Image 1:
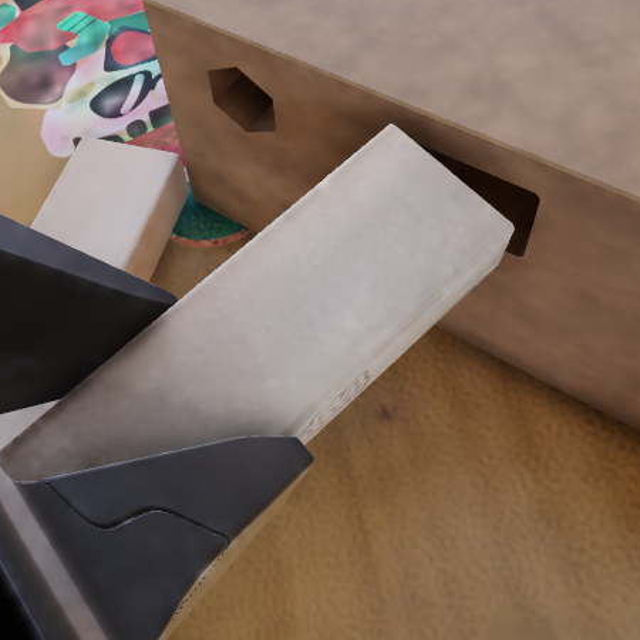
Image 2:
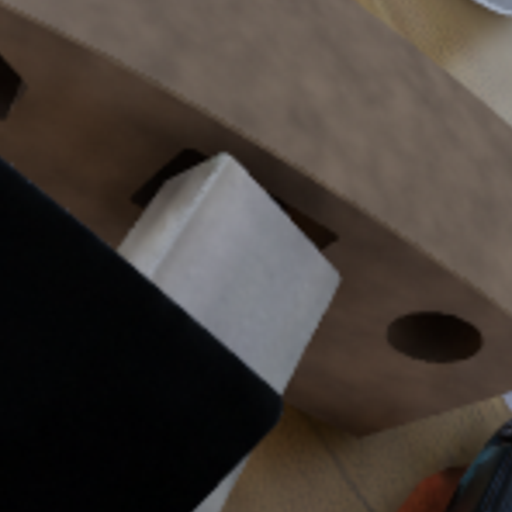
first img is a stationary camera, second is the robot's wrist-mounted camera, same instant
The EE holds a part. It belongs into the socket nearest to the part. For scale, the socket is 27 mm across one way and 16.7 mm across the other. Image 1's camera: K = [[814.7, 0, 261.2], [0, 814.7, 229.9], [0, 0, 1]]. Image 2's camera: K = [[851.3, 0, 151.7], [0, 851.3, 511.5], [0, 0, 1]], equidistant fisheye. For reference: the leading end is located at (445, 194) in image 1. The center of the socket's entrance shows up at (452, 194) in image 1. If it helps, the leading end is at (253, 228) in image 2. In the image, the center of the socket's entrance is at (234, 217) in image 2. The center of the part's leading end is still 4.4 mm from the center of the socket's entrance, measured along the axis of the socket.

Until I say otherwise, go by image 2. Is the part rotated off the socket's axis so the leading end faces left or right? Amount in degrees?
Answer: 16° right
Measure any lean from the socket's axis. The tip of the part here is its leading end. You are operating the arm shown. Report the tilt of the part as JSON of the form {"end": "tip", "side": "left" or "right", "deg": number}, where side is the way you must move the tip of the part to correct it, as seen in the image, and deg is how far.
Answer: {"end": "tip", "side": "left", "deg": 16}
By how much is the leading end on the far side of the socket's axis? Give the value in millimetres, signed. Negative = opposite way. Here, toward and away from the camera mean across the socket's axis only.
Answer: -4.2
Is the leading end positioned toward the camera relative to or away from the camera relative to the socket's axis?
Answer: toward
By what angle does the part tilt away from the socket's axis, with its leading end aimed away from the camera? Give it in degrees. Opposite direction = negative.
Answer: 2
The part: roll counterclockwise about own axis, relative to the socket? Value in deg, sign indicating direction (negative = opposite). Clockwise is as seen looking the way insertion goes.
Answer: -8
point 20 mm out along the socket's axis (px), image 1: (390, 283)
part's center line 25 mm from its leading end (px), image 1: (326, 299)
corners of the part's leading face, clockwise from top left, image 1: (390, 120), (516, 226), (498, 265), (385, 167)
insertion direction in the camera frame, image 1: [0.57, -0.69, 0.44]
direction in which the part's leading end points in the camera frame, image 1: [0.75, -0.63, 0.23]
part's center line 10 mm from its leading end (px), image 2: (222, 280)
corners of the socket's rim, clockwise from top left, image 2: (126, 200), (187, 145), (342, 237), (272, 278)
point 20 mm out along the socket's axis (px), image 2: (209, 334)
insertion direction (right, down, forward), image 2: [0.21, -0.94, 0.28]
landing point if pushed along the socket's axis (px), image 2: (258, 204)
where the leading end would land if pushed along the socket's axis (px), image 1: (458, 175)
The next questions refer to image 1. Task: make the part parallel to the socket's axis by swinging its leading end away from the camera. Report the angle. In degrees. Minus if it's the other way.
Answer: 10
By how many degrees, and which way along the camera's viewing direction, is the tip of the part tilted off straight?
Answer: 10° toward the camera
